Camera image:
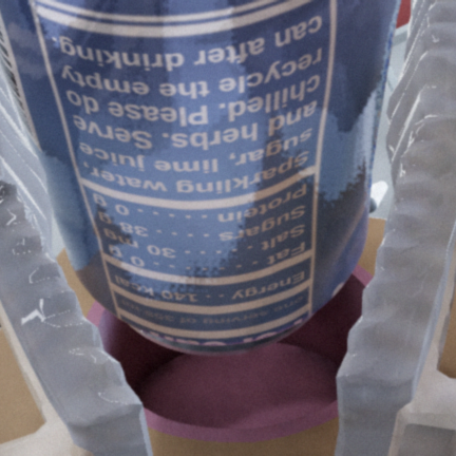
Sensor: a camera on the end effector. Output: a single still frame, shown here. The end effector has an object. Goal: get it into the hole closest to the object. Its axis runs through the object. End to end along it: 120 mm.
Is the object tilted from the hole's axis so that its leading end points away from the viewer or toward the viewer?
Away
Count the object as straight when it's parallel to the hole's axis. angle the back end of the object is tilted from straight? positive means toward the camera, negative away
+19°
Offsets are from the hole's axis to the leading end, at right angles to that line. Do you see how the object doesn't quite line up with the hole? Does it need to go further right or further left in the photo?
It needs to go further right.
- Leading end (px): (217, 250)
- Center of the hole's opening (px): (237, 322)
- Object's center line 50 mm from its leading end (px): (203, 95)
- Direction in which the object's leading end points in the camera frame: [0.07, 0.59, 0.80]
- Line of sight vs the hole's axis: 49 deg
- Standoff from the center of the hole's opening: 21.8 mm
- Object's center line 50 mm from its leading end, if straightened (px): (198, 46)
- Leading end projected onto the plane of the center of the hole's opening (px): (224, 323)
